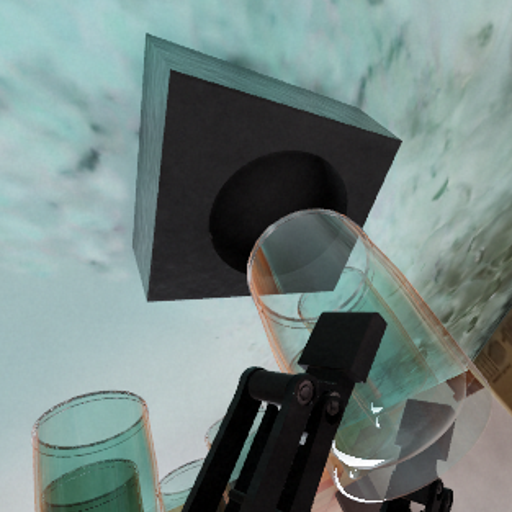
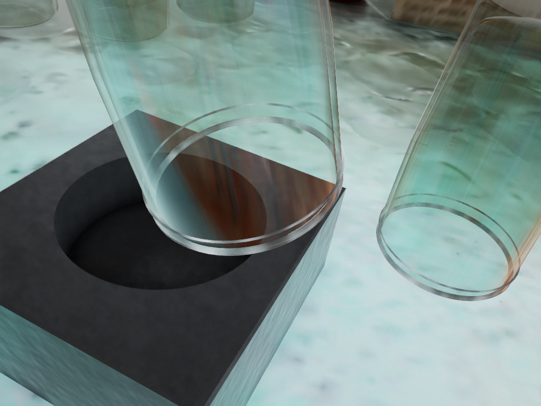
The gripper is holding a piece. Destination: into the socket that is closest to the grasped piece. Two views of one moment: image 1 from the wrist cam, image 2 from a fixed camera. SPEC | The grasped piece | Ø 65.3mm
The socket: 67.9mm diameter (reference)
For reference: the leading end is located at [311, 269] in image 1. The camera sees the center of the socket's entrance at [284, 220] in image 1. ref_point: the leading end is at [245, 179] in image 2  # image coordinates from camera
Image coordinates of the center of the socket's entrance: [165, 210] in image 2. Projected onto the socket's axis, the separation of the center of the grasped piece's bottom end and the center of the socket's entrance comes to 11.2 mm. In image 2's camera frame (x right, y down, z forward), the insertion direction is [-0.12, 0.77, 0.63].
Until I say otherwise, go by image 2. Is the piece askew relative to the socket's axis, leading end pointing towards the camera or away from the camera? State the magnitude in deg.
Away, 6°

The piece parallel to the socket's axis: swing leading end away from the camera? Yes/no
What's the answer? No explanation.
No

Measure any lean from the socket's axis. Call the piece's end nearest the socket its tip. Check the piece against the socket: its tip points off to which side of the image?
Right

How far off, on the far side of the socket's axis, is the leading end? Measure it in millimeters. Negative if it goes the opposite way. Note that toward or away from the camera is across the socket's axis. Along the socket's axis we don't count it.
4

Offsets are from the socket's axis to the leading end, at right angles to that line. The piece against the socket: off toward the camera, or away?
away
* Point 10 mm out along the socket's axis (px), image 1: [293, 232]
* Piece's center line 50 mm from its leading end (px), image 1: [345, 324]
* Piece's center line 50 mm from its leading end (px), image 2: [210, 38]
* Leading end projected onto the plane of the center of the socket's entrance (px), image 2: [242, 205]
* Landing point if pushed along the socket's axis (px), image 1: [302, 255]

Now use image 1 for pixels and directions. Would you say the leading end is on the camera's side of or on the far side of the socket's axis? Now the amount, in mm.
Far side, 26 mm

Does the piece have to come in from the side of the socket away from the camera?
Yes

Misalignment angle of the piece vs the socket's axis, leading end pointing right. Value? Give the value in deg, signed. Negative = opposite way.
1
